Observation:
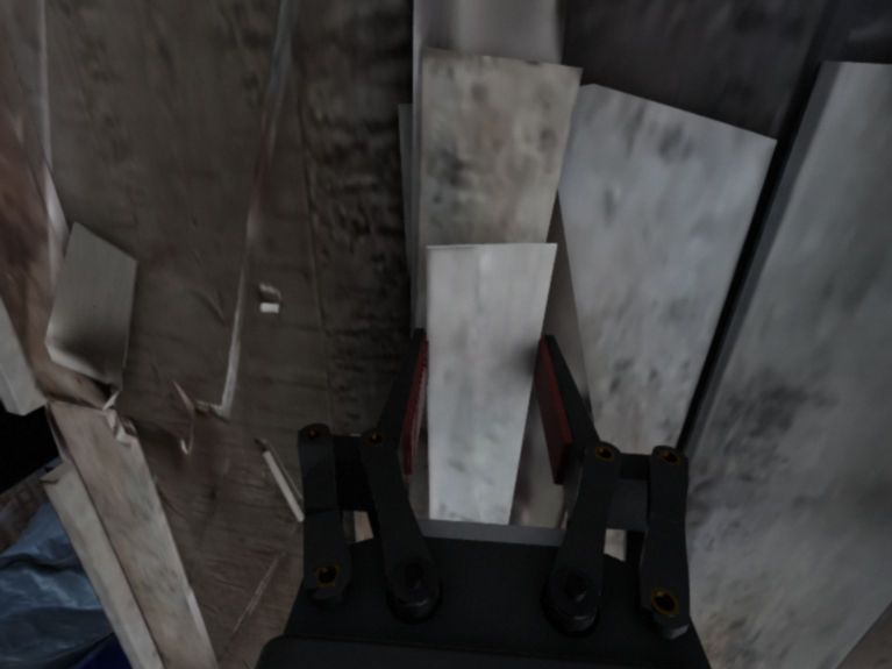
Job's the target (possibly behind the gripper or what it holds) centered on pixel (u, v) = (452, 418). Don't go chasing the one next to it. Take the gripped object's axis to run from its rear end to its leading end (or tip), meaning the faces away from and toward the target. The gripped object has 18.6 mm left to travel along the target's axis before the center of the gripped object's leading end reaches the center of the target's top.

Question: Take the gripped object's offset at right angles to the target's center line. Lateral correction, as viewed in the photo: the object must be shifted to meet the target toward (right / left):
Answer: Left

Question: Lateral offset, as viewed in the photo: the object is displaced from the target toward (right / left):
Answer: Right

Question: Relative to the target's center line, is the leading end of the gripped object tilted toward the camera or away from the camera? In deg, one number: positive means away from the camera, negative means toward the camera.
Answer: -2

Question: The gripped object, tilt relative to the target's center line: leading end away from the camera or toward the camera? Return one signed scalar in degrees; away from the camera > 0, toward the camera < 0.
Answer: -2

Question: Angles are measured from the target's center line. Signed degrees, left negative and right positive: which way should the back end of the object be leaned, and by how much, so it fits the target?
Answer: -14°

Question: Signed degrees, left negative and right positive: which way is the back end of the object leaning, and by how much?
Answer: +14°
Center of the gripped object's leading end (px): (475, 442)
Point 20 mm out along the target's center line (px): (445, 439)
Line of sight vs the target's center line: 37 degrees
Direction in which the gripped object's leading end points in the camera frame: [-0.05, -0.48, 0.87]
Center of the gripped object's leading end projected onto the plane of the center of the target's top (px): (479, 422)
